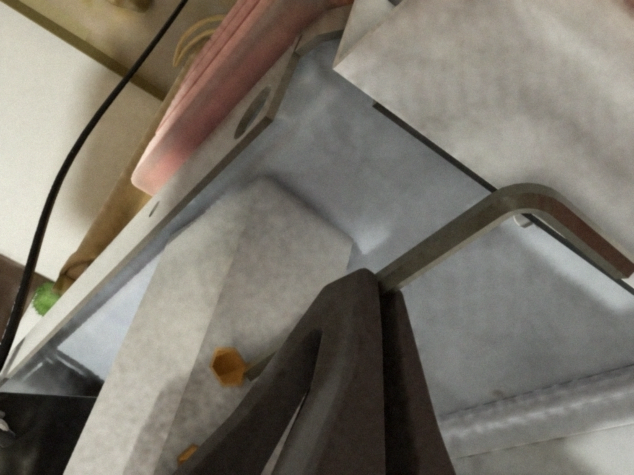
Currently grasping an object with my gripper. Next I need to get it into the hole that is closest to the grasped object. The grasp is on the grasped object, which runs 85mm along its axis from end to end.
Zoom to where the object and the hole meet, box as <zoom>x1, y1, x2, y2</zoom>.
<zoom>170, 300, 310, 440</zoom>
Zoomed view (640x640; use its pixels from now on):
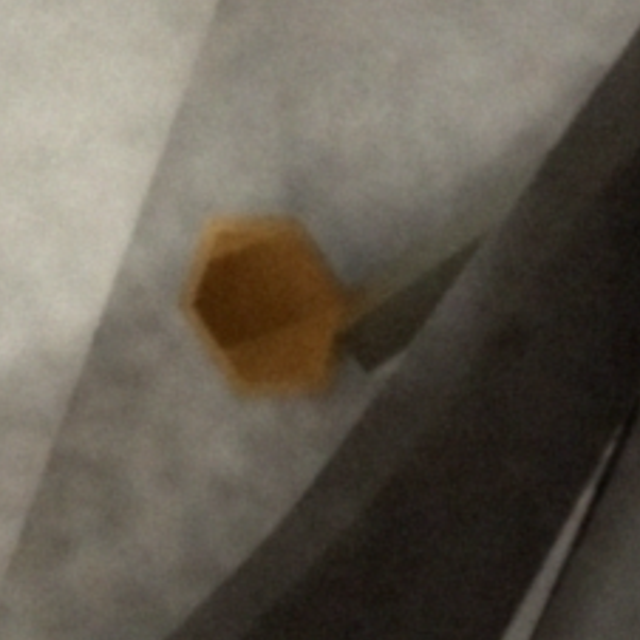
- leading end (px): (375, 332)
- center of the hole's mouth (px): (269, 305)
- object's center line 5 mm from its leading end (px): (432, 295)
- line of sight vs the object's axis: 44°
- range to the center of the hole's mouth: 16.9 cm
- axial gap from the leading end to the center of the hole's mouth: 0.6 mm
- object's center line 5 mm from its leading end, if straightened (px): (431, 312)
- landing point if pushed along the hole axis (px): (368, 335)

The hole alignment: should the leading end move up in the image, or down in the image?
up

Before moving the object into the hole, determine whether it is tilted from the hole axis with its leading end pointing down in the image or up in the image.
down

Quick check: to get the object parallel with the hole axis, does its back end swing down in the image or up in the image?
down

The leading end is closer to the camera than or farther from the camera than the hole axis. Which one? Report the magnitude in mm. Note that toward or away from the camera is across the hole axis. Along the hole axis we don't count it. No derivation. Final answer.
farther, 5.4 mm

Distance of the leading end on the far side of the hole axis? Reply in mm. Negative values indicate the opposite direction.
5.4

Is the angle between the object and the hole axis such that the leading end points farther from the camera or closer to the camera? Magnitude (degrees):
closer, 6°
